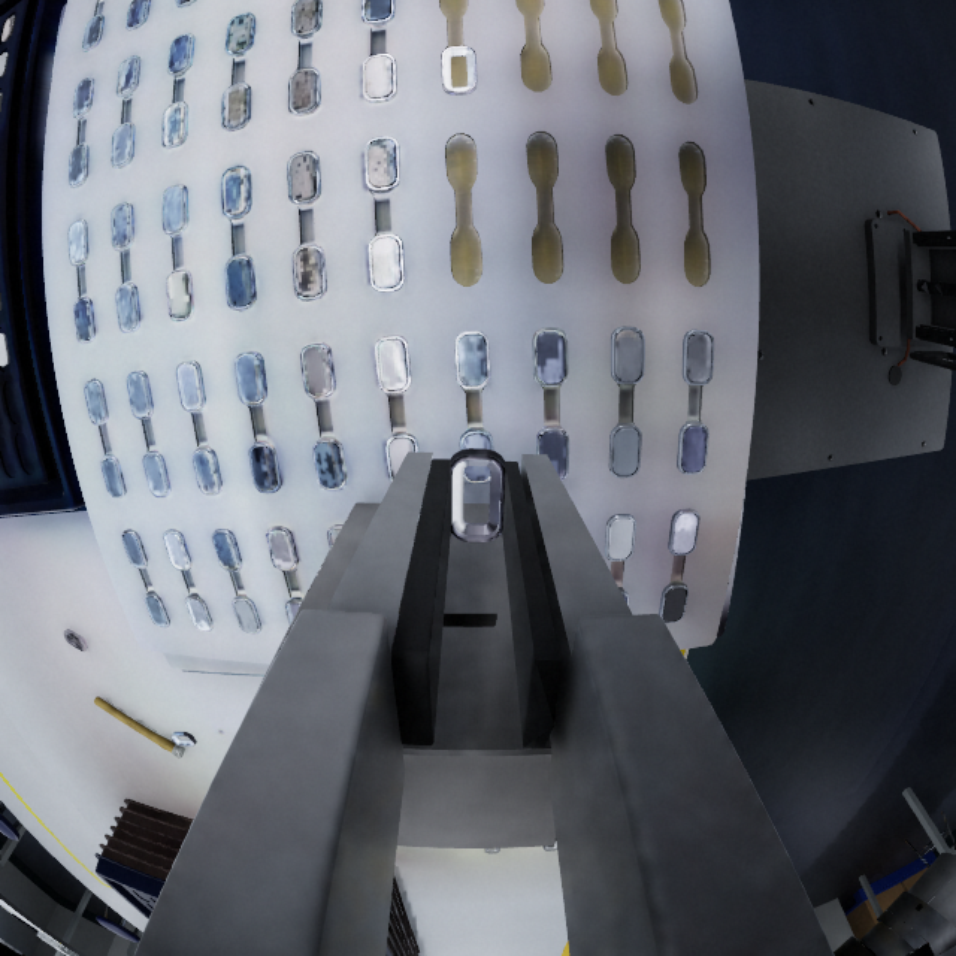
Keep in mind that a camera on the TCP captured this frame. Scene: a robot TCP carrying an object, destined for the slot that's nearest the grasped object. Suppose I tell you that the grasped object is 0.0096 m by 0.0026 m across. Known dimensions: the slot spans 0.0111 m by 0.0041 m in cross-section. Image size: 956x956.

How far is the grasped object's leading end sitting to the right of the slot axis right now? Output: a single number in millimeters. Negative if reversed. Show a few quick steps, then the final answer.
Leading end at [475, 541], slot at [466, 620]
Gap along the axis ≈ 16.4 mm
Pushed straight in, it lands at [475, 620]
Its miss has a component of 8.7 px right
Scale that way ≈ 5.5 px/mm
Offset = 8.7 / 5.5 = 1.6 mm
Answer: +1.6
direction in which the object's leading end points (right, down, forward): [-0.02, 0.92, 0.38]
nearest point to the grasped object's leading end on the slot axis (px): [466, 541]
